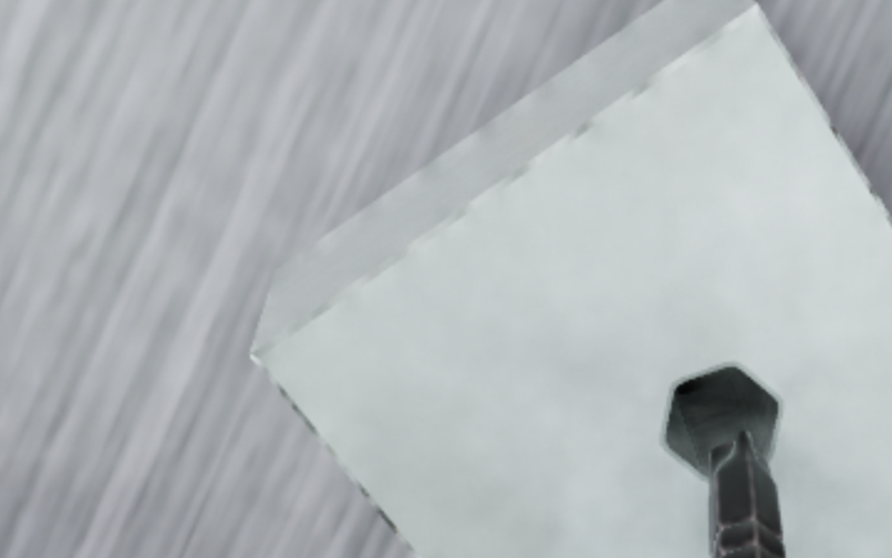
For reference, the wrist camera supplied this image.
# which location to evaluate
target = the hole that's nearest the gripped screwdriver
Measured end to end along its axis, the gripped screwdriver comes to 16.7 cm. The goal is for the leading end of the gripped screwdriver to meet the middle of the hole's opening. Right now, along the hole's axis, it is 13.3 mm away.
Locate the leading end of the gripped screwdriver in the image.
(738, 442)
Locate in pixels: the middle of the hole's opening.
(721, 423)
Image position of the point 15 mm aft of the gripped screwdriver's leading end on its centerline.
(743, 501)
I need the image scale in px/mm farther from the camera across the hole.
9.8
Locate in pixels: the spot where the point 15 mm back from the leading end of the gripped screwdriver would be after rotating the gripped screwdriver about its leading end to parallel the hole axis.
(761, 499)
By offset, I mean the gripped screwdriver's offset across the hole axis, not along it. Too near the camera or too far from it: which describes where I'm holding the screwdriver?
Too near the camera.
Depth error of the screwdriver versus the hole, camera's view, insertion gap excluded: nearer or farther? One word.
nearer
